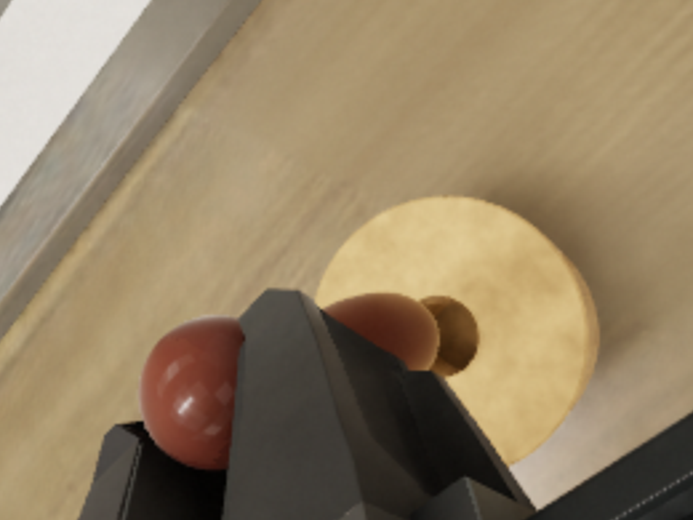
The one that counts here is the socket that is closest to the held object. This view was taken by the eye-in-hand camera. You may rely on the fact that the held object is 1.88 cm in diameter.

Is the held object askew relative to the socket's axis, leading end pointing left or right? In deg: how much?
2.5° right
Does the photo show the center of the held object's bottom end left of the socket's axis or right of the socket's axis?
right
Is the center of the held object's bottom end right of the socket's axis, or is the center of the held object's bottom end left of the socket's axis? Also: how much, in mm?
1.6 mm right
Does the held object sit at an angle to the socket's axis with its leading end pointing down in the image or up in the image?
up
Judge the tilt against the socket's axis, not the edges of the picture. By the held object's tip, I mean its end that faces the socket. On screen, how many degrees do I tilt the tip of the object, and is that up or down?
4.9°, down
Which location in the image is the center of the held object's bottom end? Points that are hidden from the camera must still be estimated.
(400, 337)
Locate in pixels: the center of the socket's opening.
(437, 336)
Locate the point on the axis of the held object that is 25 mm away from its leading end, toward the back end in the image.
(348, 352)
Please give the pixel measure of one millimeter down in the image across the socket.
4.1
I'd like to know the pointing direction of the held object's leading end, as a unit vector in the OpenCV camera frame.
[0.44, -0.05, 0.89]
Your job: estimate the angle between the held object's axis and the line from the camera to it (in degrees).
21.0
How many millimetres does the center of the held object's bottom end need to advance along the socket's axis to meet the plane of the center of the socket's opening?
Can't tell exactly when looking along the axis: about 32 to 51 mm. A side view would help.
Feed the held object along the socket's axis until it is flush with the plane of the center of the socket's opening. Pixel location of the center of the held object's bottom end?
(443, 334)
